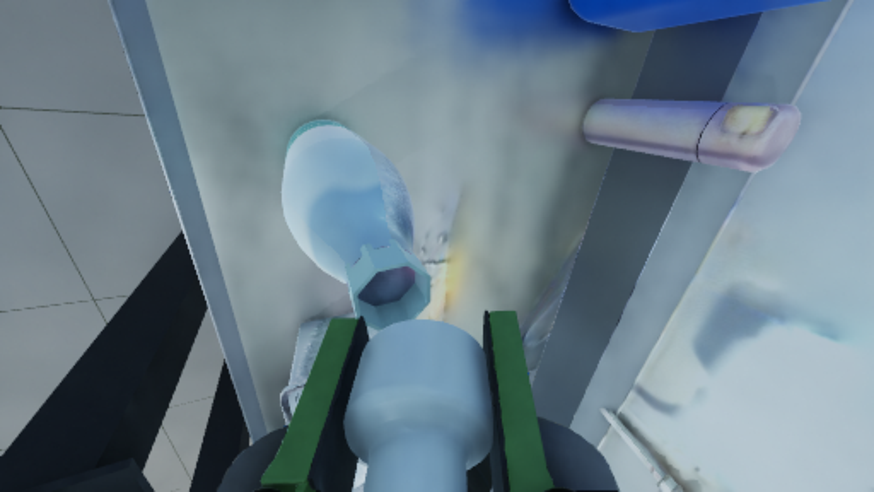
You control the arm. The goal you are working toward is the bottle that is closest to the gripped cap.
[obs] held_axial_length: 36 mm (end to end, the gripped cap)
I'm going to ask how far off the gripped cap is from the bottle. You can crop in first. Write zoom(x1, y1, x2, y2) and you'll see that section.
zoom(210, 102, 600, 492)
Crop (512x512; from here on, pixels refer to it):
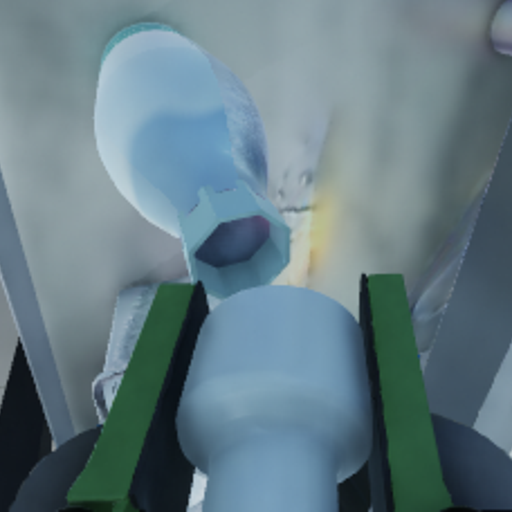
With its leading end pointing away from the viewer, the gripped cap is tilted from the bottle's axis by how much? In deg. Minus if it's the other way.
8
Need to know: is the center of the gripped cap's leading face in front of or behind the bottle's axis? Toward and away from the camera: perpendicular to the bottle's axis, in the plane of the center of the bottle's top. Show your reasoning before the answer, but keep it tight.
Leading end at (282, 343), bottle at (243, 258)
Gap along the axis ≈ 26.7 mm
Pushed straight on, it lands at (246, 267)
Its miss has a component of 10.0 px away from the viewer
Scale that way ≈ 2.84 px/mm
Offset = 10.0 / 2.84 = 3.5 mm
Final answer: Behind
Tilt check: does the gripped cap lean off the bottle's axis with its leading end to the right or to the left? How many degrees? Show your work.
Leading end at (282, 343)
20 mm back along its center line: (275, 442)
If it were straight, that would be at (324, 433)
The difference has a component of 49.0 px to the left
At about 6.2 px/mm, that's 49.0 / 6.2 = 7.9 mm
Its back end leans asin(7.9 / 20) = 23° that way, so its leading end points to the right
Final answer: 23° right
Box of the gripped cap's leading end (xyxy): [201, 280, 363, 395]
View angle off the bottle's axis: 40°
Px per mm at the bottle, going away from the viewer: 2.9
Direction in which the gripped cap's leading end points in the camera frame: [0.02, -0.46, 0.89]
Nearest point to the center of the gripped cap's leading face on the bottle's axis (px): (278, 333)
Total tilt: 25°
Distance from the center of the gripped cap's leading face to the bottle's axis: 3.5 mm
